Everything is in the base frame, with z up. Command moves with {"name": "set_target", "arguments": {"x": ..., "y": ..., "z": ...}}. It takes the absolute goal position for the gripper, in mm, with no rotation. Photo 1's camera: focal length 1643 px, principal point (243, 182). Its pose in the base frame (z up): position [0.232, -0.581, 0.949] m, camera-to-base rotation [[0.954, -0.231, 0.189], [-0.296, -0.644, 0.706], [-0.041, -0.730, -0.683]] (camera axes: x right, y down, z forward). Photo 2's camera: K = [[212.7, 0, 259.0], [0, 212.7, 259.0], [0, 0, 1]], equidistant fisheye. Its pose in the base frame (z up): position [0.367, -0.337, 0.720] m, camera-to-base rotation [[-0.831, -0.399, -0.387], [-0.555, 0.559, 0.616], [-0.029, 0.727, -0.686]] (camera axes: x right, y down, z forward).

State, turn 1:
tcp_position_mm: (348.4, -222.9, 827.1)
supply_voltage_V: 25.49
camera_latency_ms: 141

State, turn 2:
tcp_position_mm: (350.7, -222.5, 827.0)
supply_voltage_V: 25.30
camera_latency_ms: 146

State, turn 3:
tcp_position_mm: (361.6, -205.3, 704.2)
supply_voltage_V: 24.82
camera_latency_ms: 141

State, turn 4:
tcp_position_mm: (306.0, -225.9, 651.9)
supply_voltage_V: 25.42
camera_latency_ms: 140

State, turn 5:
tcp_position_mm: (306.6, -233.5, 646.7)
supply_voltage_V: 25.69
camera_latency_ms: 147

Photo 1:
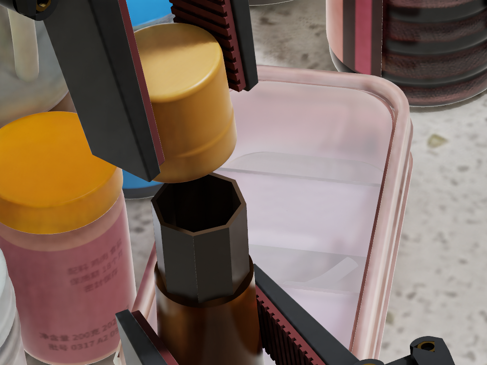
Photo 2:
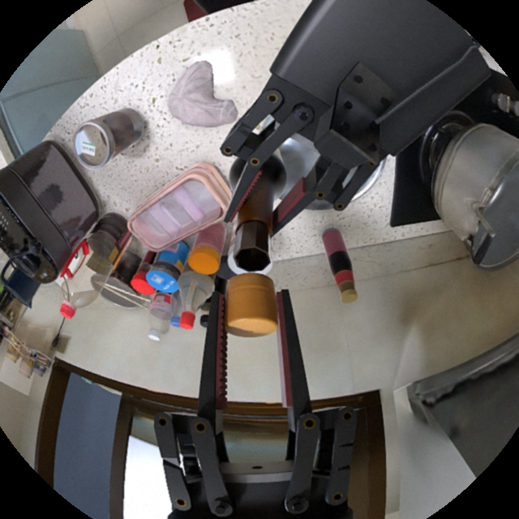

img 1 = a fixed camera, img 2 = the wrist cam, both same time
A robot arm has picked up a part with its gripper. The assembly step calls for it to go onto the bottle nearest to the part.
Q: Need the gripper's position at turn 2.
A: (350.7, -222.5, 827.0)
